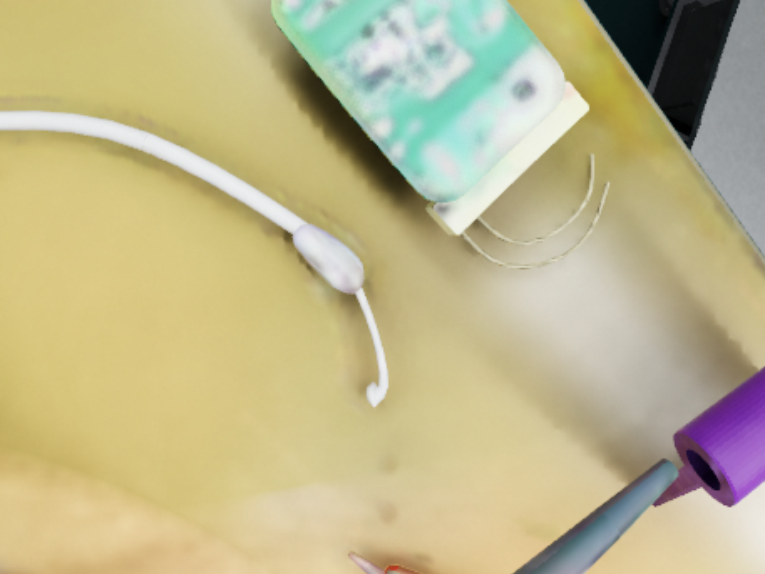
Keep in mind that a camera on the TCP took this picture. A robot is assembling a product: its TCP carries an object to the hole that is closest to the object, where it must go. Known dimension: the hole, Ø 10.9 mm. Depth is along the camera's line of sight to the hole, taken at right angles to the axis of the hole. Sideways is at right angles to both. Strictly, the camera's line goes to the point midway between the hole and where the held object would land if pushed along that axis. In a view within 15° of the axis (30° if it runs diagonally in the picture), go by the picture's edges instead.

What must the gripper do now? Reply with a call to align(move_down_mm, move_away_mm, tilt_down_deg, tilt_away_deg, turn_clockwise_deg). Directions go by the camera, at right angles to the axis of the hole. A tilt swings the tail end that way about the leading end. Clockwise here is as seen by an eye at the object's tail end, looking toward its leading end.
align(4.7, -5.6, -5, 14, 0)
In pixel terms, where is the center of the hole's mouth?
(703, 470)
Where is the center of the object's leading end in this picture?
(669, 468)
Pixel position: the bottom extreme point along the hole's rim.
(719, 490)
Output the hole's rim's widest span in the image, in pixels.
52 px
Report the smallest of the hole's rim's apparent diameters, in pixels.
15 px
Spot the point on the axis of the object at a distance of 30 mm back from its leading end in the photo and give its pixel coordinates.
(571, 555)
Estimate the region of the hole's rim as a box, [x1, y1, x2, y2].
[686, 448, 720, 491]
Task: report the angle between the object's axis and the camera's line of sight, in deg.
62°
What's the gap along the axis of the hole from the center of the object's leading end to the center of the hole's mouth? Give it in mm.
4 mm
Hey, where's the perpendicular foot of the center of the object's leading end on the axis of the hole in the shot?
(688, 481)
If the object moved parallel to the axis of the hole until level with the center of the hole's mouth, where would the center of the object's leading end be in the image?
(683, 457)
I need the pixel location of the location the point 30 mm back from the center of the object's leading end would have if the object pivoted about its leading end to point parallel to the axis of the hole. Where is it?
(556, 548)
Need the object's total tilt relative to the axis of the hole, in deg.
15°
